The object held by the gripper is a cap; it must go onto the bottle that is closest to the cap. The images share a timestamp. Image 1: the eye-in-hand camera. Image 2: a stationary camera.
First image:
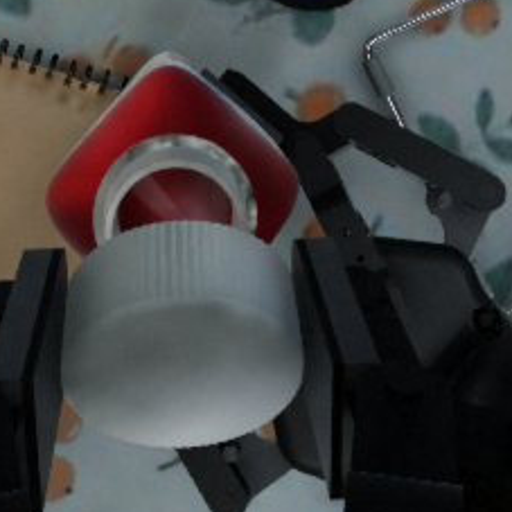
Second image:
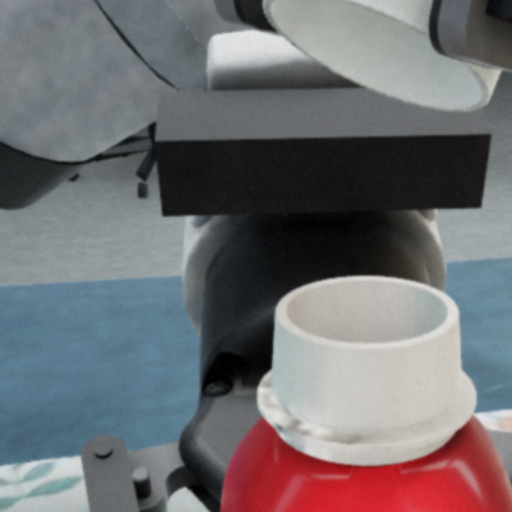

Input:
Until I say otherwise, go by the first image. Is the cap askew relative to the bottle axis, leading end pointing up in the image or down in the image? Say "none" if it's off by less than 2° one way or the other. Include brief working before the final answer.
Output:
Leading end at (181, 298)
10 mm back along its center line: (182, 347)
If it were straight, that would be at (182, 316)
The difference has a component of 34.5 px down in the image
At about 5.99 px/mm, that's 34.5 / 5.99 = 5.8 mm
Its tail end leans asin(5.8 / 10) = 35° that way, so its leading end points up in the image
=> up
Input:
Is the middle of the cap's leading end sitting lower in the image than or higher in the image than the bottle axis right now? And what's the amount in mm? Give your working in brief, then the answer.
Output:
Leading end at (181, 298), bottle at (176, 232)
Gap along the axis ≈ 44.8 mm
Pushed straight on, it lands at (176, 239)
Its miss has a component of 7.4 px down in the image
Scale that way ≈ 4.41 px/mm
Offset = 7.4 / 4.41 = 1.7 mm
=> 1.7 mm lower
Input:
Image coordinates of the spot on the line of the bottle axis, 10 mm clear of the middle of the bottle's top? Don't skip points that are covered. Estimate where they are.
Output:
(176, 242)
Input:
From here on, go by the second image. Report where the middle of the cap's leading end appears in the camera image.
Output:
(374, 55)
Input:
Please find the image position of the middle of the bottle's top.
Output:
(367, 307)
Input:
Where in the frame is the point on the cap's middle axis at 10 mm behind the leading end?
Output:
(397, 2)
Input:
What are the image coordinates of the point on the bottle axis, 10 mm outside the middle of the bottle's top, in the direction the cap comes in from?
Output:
(367, 255)
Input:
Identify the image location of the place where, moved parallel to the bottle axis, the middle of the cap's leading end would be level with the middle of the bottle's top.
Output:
(372, 305)
